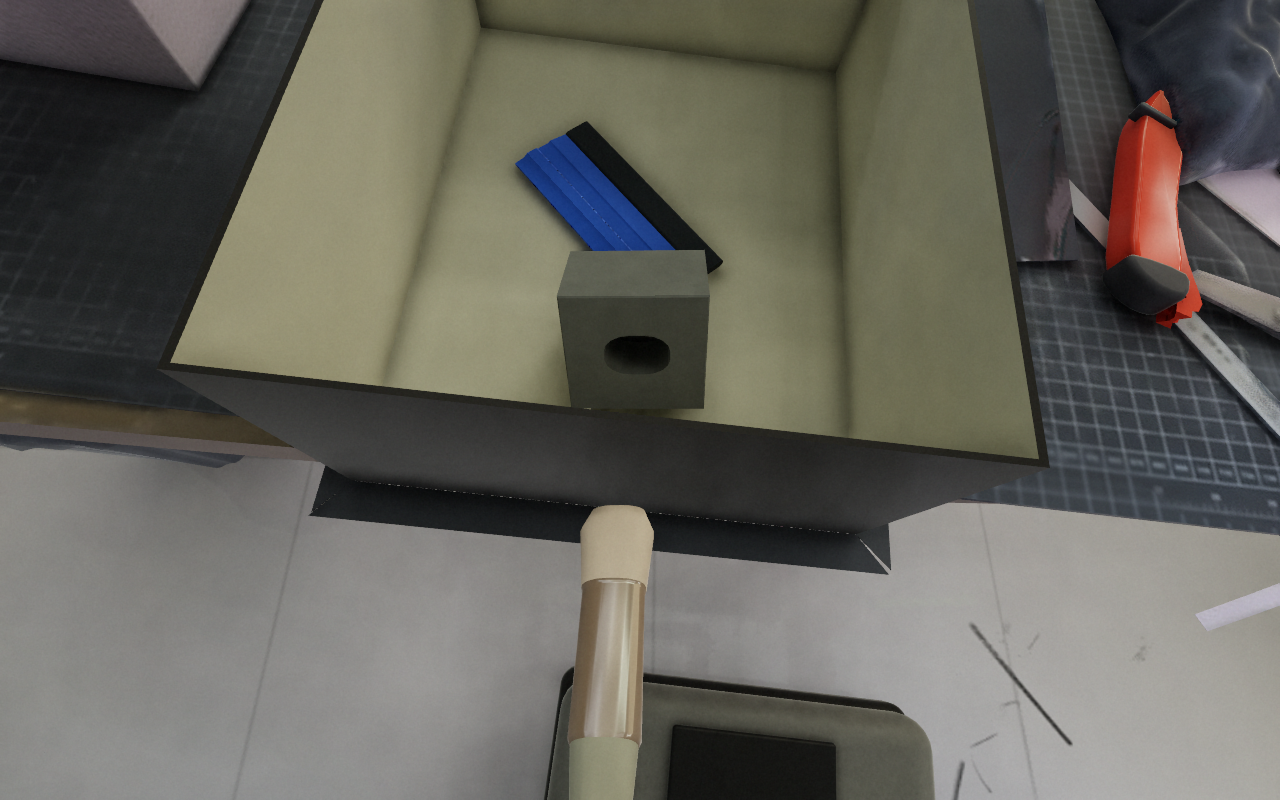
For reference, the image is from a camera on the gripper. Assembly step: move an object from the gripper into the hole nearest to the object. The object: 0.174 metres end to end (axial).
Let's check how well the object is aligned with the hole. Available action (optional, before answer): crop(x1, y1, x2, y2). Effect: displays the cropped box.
crop(260, 230, 830, 800)
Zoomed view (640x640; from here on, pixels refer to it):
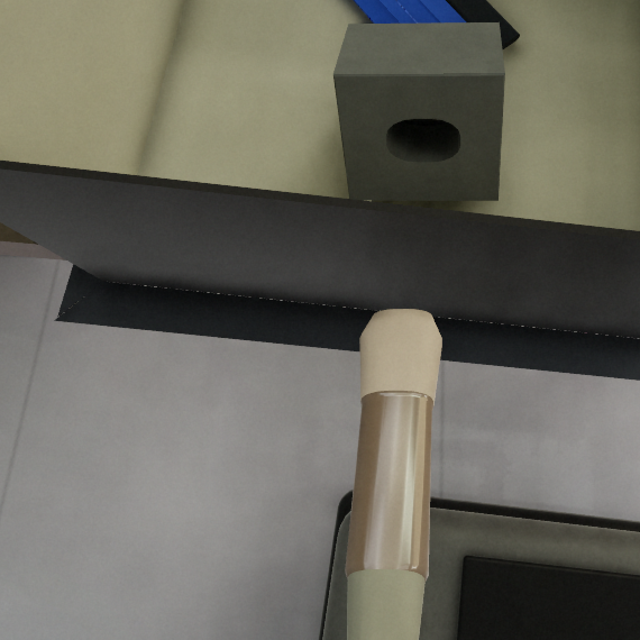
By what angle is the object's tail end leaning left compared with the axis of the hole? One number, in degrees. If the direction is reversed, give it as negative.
-1
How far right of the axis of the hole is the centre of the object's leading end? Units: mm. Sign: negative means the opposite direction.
-1.7
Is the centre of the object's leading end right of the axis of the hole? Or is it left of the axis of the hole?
Left
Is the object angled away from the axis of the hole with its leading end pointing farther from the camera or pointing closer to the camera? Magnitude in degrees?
Farther, 1°
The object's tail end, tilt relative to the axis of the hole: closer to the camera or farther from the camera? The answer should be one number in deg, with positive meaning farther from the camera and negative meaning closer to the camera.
-1
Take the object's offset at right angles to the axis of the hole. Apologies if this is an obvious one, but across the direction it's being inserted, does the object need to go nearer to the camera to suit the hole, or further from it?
further
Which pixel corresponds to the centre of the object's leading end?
[402, 317]
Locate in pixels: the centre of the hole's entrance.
[423, 141]
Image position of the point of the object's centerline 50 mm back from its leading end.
[386, 588]
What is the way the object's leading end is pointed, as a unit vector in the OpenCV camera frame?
[0.02, -0.62, 0.79]
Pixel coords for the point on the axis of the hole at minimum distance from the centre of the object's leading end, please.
[409, 338]
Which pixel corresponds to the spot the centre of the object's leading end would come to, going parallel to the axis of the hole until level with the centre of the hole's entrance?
[418, 122]
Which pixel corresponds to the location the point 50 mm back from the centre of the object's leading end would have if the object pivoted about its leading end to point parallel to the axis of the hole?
[379, 590]
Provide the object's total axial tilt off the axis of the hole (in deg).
1°
